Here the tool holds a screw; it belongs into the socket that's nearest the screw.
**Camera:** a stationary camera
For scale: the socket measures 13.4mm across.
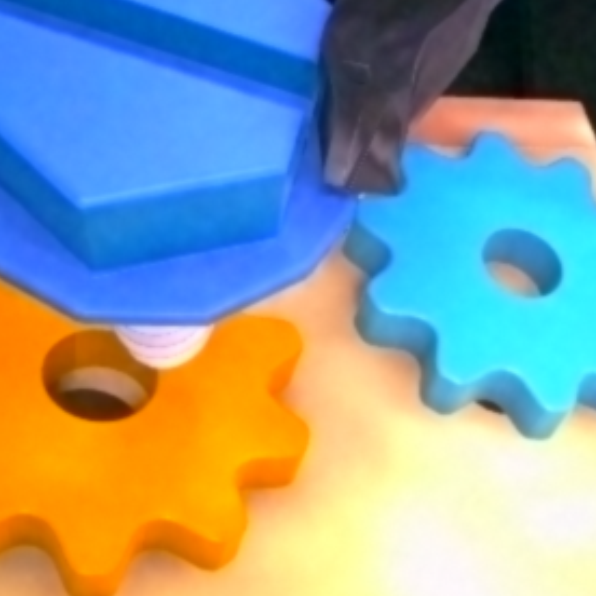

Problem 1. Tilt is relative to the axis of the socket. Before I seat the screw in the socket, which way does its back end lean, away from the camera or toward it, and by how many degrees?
Toward the camera, by 16 degrees.
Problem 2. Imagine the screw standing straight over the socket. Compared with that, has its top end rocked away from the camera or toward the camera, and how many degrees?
Toward the camera, 16 degrees.
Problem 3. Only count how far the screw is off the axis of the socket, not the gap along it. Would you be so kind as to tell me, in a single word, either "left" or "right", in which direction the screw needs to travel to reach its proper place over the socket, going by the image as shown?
left
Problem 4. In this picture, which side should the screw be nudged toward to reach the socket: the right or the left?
It should be nudged toward the left.
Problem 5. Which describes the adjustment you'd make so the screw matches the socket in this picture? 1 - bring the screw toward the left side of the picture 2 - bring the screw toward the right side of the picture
1
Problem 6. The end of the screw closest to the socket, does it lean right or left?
It leans right.
